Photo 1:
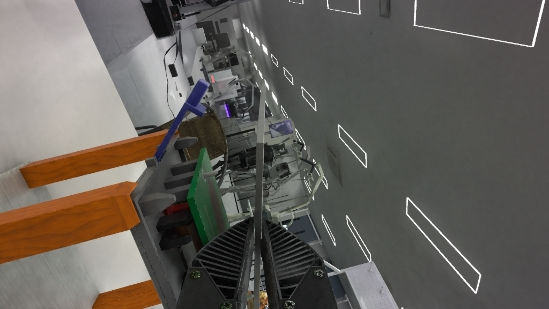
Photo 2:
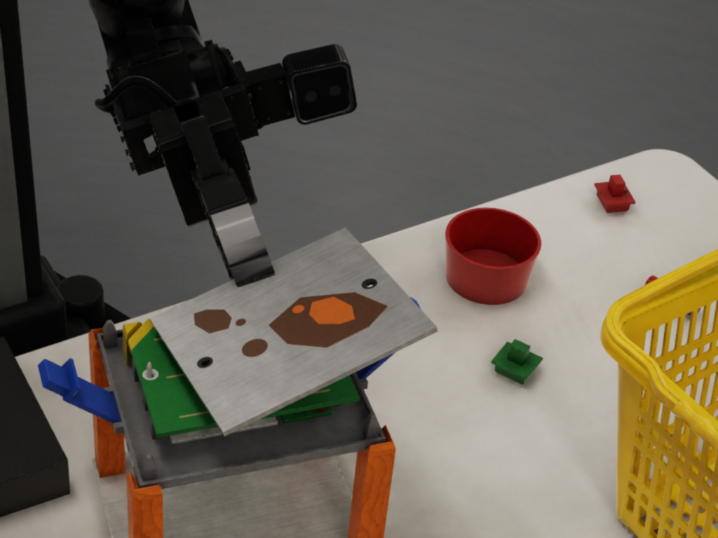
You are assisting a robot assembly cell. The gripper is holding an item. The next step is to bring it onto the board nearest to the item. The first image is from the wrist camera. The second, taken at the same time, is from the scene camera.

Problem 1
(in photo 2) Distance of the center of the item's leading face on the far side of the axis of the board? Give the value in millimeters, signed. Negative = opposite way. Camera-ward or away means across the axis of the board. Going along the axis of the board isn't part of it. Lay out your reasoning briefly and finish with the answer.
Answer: Photo 2: leading end at (289, 327), board at (239, 359)
Photo 1: leading end at (257, 191), board at (225, 241)
Let g be the gap along the axis, d the offset away from photo 2's camera, and s the offset to the right in photo 2
s ≈ 30.6 mm
In photo 2 it looks 20.8 mm out along the axis: 0.72 g + 0.7 d - 0.02 s = 20.8
In photo 1 it looks 33.2 mm out along the axis: 0.99 g - 0.14 d - 0.04 s = 33.2
Solving: g = 34.1 mm, d = -4.5 mm
=> -4.5

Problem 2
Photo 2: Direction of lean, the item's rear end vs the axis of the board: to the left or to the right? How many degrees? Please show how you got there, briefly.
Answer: Leading end at (289, 327)
10 mm back along its center line: (286, 315)
If it were straight, that would be at (290, 315)
The difference has a component of 4.5 px to the left
At about 1.63 px/mm, that's 4.5 / 1.63 = 2.8 mm
Its rear end leans asin(2.8 / 10) = 16° that way, so its leading end points to the right
=> 16° left

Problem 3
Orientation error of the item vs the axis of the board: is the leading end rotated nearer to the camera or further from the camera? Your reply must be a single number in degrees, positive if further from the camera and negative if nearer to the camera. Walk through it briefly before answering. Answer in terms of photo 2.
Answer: Leading end at (289, 327)
10 mm back along its center line: (286, 315)
If it were straight, that would be at (290, 315)
The difference has a component of 0.4 px further from the camera
At about 1.1 px/mm, that's 0.4 / 1.1 = 0.4 mm
Its rear end leans asin(0.4 / 10) = 2° that way, so its leading end points nearer to the camera
=> -2

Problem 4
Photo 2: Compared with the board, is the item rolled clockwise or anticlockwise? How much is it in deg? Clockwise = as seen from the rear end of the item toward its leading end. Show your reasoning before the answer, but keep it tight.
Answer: Across its leading end, its midline runs from (185, 376) to (390, 279)
Matched to the board, that would run from (181, 367) to (396, 287)
So it's rolled about 8° anticlockwise
=> 8° anticlockwise

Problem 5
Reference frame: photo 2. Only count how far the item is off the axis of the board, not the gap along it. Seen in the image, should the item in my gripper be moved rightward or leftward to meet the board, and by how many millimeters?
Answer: Leftward, 30.6 mm

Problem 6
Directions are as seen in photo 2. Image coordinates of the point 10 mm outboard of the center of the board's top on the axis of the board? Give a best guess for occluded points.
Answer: (239, 347)

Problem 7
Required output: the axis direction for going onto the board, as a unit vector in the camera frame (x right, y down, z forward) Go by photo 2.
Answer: [-0.08, 0.76, 0.65]

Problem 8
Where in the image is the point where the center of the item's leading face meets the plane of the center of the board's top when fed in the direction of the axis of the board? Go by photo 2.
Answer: (287, 366)

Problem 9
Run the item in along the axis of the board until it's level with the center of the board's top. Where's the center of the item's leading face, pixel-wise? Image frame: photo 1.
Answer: (215, 202)

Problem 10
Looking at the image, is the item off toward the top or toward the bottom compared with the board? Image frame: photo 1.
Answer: It's off toward the top of the image.

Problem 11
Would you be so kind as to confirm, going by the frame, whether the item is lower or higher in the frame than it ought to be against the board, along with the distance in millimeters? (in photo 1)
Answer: Higher, 30.9 mm
